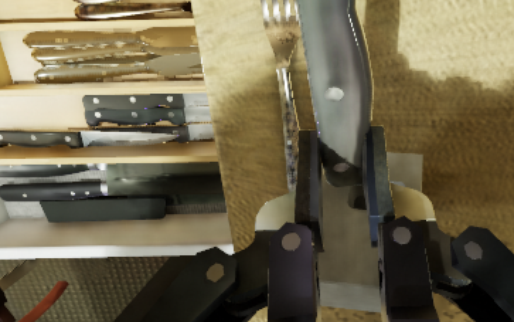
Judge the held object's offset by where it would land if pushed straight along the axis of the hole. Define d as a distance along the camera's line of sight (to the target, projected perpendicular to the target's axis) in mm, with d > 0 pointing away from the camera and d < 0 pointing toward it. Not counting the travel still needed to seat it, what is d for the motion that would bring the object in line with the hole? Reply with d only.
-3.6
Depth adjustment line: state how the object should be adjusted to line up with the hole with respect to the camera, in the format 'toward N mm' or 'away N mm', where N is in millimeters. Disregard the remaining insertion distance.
toward 3.6 mm
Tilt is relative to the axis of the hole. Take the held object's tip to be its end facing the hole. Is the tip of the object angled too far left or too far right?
Too far left
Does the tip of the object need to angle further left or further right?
Further right
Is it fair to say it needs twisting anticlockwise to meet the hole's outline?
No
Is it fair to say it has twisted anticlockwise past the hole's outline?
Yes
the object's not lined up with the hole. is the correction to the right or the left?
to the right
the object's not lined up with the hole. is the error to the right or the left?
to the left
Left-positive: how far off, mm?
10.0 mm
